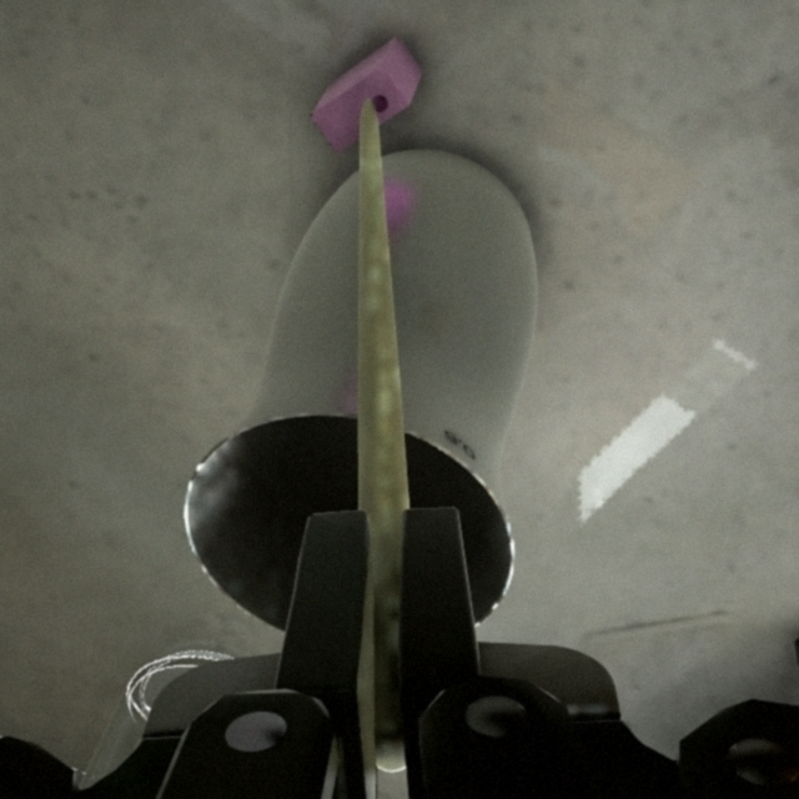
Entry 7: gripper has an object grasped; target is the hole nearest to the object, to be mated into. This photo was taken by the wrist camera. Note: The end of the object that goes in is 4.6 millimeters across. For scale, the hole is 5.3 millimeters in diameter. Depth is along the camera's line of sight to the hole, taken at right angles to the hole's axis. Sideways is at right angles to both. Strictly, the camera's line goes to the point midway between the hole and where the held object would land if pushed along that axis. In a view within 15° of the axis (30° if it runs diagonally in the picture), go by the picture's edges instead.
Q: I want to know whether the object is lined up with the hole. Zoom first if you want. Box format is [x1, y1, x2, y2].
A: [300, 20, 430, 150]
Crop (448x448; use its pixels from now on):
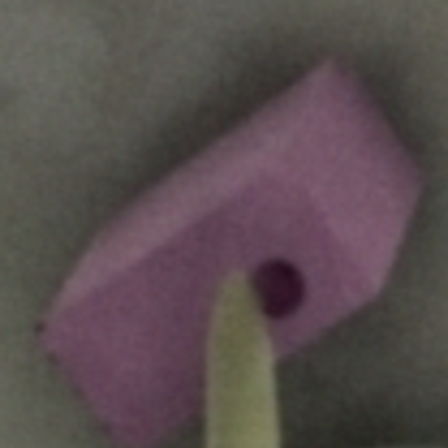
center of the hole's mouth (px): (276,289)
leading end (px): (236,284)
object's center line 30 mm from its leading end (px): (241,399)
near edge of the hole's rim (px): (289,263)
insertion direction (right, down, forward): [0.15, -0.59, 0.79]
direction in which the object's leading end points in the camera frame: [-0.04, -0.57, 0.82]
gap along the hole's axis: 0.0061 m
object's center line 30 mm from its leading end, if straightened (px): (172,408)
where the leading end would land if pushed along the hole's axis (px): (248,262)
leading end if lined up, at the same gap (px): (264,312)
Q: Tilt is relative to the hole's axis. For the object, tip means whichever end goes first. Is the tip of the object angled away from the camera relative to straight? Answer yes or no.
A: yes
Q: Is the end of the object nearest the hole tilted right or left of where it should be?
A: left
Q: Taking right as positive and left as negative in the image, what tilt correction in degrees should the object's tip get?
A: 9°
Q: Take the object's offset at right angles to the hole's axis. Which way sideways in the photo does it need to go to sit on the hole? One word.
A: right
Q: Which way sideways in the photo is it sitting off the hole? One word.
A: left
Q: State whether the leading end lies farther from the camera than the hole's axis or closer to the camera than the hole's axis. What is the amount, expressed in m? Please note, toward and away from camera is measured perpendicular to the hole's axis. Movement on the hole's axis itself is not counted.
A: closer, 0.0010 m
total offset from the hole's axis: 0.0034 m
